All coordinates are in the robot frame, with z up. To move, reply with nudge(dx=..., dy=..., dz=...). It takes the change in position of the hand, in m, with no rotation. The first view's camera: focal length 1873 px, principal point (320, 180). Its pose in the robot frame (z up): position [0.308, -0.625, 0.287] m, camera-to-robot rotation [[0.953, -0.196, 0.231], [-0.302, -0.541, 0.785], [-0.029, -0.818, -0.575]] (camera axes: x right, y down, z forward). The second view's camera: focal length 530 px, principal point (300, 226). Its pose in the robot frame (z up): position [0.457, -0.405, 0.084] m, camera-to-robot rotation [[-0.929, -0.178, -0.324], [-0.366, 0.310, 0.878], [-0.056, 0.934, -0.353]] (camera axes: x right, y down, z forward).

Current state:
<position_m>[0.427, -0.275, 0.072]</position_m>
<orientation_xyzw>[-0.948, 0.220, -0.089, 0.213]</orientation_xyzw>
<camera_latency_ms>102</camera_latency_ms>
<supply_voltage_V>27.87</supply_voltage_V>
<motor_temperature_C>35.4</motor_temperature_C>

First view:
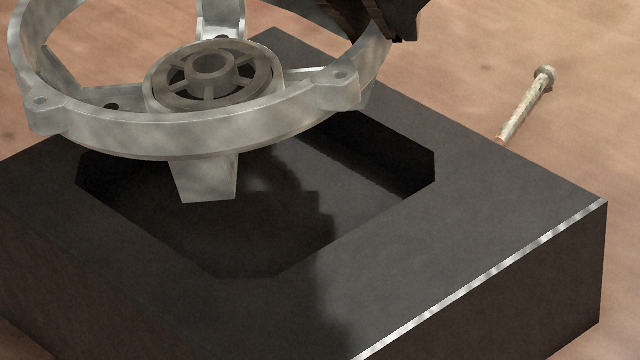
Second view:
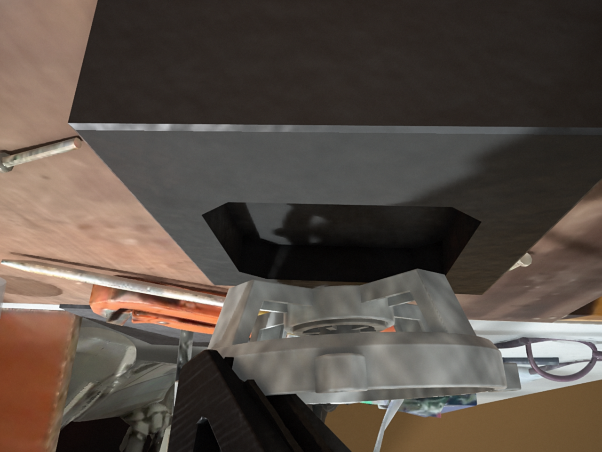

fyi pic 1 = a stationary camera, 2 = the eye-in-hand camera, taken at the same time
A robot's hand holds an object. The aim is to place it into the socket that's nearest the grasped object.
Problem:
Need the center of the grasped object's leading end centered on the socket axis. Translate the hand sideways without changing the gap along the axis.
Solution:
nudge(dx=0.005, dy=-0.012, dz=0.000)

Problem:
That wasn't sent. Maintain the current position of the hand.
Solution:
nudge(dx=0.000, dy=0.000, dz=0.000)

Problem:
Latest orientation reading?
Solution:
[-0.948, 0.220, -0.089, 0.213]
